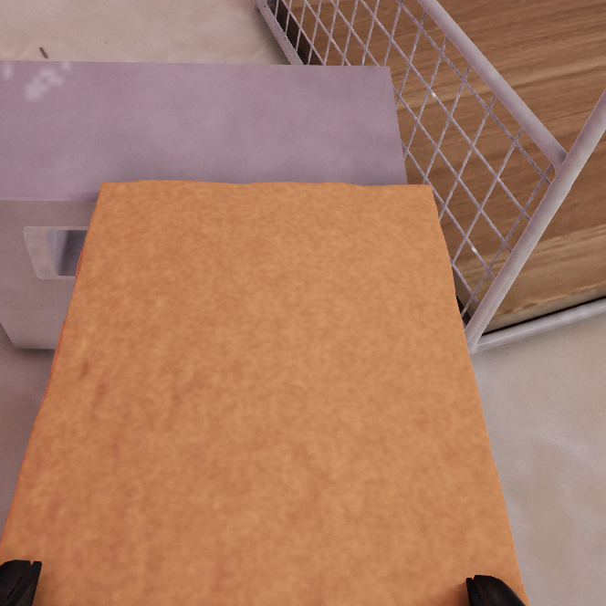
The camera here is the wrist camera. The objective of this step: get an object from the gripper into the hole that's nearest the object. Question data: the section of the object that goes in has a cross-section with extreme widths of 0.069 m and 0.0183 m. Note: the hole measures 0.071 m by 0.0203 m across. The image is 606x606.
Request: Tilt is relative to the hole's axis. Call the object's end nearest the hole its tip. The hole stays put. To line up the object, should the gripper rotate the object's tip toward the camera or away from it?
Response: Rotate the tip 6° toward the camera.
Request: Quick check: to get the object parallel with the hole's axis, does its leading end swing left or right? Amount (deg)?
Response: left, 1°
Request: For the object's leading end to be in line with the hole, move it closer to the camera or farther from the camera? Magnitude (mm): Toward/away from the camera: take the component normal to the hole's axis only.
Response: farther, 30.1 mm
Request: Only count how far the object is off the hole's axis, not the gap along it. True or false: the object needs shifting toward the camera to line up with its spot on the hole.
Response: False
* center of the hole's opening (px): (187, 255)
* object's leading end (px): (260, 211)
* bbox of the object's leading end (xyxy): [93, 174, 430, 244]
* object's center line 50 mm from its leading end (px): (252, 425)
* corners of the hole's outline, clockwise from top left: (39, 227), (330, 233), (323, 281), (58, 276)
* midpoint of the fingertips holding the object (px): (251, 589)
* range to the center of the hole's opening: 17.2 cm
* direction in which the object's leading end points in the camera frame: [0.03, -0.73, 0.68]
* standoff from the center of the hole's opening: 9.4 mm
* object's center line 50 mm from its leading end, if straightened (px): (254, 439)
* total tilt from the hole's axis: 6°
